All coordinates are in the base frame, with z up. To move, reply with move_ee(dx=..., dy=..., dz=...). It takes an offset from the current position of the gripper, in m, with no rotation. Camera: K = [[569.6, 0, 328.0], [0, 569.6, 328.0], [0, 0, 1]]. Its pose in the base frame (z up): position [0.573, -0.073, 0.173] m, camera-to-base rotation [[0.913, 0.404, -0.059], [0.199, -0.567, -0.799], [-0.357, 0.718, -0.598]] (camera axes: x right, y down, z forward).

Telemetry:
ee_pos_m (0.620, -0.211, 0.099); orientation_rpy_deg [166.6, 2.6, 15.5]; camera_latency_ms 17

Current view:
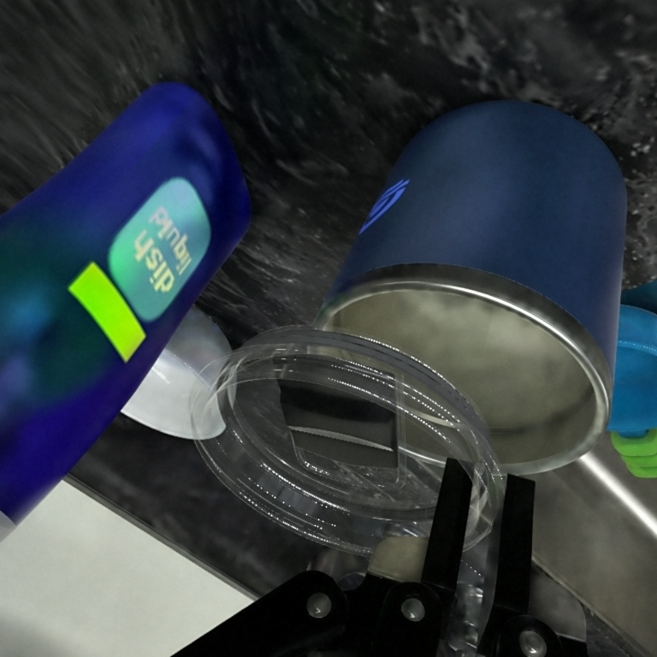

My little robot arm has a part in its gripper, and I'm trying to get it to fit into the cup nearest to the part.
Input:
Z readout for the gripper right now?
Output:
0.099 m

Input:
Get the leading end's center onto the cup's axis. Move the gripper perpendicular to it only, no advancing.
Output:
move_ee(dx=0.022, dy=0.008, dz=0.000)

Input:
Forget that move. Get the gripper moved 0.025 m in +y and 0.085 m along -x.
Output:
move_ee(dx=-0.085, dy=0.025, dz=0.000)
